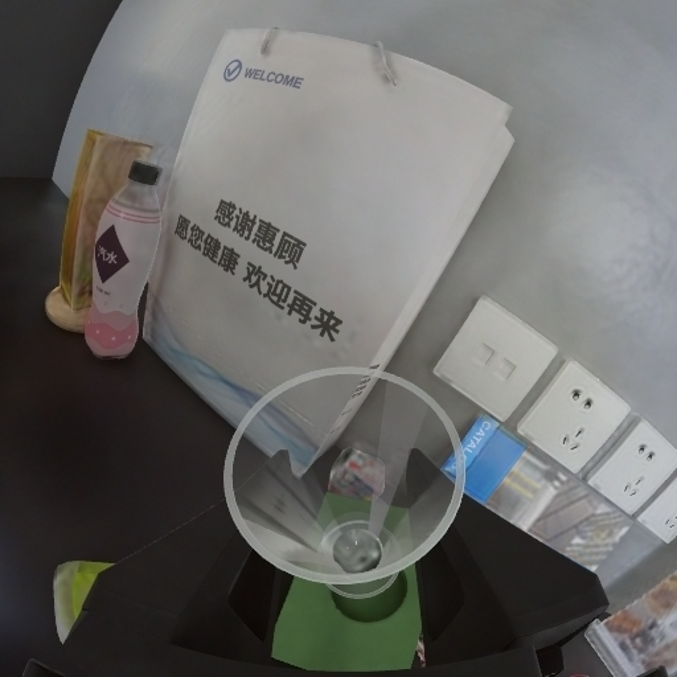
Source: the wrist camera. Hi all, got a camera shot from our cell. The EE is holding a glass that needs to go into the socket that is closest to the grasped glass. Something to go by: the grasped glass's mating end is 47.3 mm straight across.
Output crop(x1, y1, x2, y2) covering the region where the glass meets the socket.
crop(190, 320, 520, 650)
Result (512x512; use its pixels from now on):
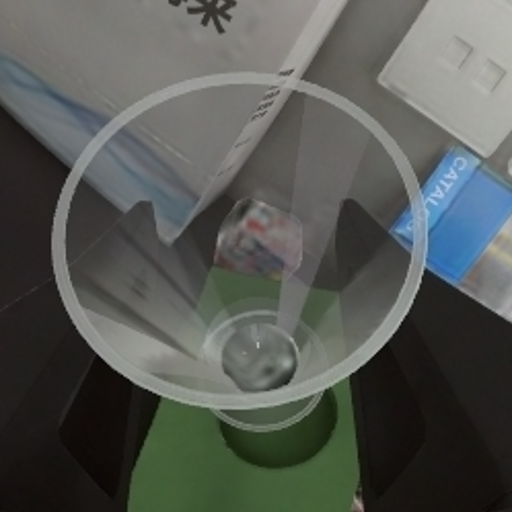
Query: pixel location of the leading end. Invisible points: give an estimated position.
(261, 370)
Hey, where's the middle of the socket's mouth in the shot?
(276, 412)
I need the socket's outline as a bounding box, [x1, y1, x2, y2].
[215, 358, 337, 468]
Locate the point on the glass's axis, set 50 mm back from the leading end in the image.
(257, 345)
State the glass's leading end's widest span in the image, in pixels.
132 px
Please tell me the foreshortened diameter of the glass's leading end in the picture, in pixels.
120 px
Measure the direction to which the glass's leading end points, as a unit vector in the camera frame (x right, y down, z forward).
[0.08, 0.72, 0.69]
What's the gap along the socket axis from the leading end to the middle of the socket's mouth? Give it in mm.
Unclear when looking along the axis: probably 13 to 37 mm. A look from the side would settle it.
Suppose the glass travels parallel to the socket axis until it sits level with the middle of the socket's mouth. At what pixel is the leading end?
(264, 385)
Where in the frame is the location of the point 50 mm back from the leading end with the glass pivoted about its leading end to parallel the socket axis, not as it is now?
(256, 333)
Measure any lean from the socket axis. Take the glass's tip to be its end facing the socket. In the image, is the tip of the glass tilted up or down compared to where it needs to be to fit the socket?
up
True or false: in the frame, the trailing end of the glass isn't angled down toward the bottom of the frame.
False
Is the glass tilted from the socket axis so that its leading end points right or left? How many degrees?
0°
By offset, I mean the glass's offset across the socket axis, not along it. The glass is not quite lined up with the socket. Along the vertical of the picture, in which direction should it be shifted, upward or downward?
Downward
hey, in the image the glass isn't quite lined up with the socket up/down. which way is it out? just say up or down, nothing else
up
